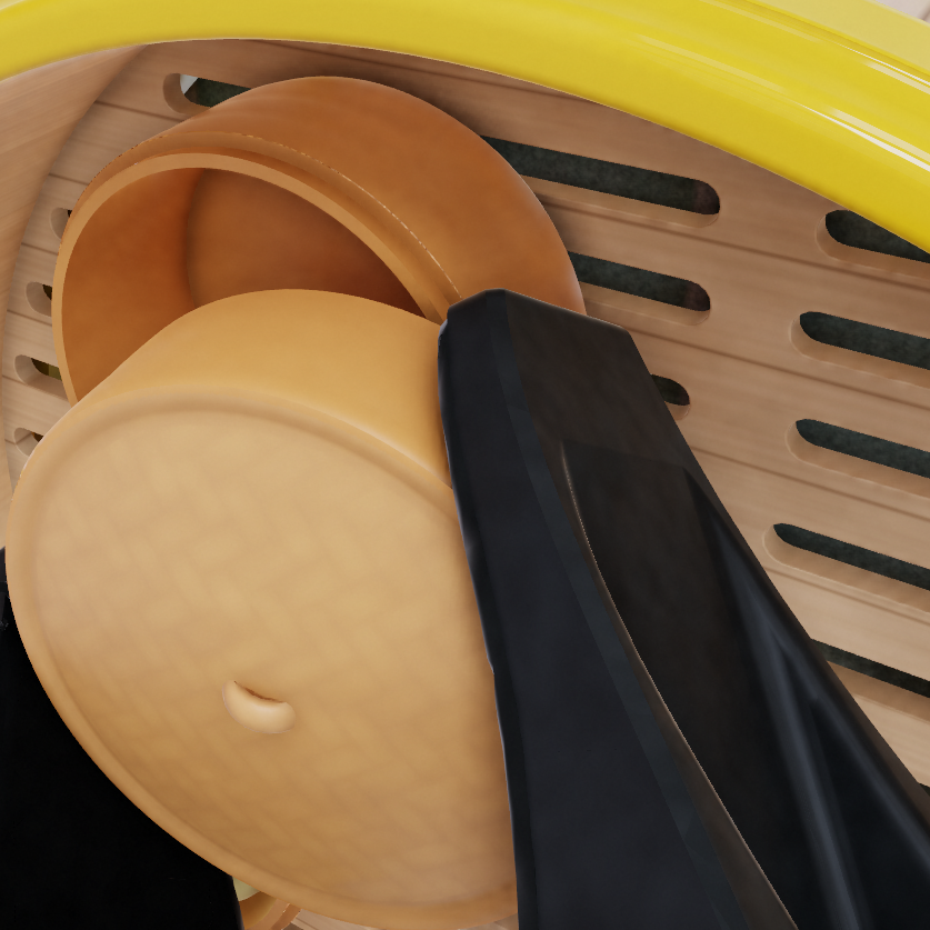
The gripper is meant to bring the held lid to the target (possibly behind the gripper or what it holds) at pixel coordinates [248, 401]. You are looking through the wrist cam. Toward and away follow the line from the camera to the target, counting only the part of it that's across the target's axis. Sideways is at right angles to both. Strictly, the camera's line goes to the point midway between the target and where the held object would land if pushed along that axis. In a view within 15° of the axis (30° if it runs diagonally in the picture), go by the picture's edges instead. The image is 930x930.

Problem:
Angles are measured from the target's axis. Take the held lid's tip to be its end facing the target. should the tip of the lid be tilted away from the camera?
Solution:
no
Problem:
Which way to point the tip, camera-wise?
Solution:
Toward the camera.
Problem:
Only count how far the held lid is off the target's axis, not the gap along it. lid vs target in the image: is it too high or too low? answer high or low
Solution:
low
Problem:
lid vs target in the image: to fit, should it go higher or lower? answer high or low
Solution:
high
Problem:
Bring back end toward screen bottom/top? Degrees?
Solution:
Toward screen top, 6°
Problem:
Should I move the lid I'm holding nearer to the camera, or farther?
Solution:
I should move it farther.
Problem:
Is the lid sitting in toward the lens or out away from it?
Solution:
in
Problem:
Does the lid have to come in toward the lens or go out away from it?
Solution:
out
